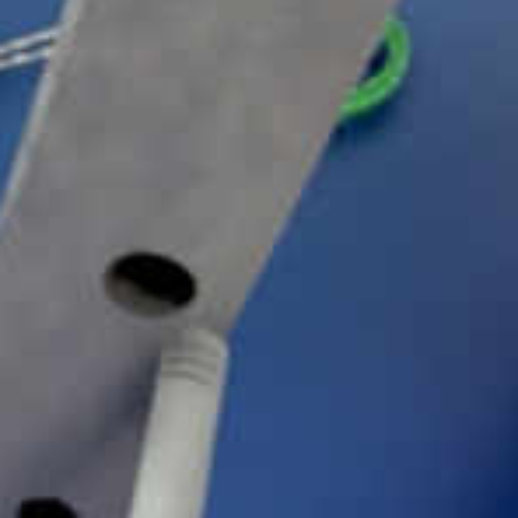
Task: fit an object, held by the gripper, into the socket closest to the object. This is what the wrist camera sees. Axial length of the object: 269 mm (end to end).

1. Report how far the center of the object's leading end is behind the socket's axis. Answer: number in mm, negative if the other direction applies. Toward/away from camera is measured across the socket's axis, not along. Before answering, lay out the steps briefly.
Leading end at x=197, y=343, socket at x=151, y=284
Gap along the axis ≈ 2.9 mm
Pushed straight in, it lands at x=199, y=328
Its miss has a component of 36.5 px away from the viewer
Scale that way ≈ 6.08 px/mm
Offset = 36.5 / 6.08 = 6.0 mm
Final answer: +6.0
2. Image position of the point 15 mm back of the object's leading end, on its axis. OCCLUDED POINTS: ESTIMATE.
x=185, y=428
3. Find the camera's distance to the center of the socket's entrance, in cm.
20.1 cm
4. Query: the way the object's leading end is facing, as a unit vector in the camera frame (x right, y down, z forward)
[0.09, -0.78, 0.62]
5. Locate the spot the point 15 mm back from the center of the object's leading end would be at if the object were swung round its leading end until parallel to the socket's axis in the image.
x=188, y=426
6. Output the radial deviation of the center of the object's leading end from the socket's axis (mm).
9.0 mm
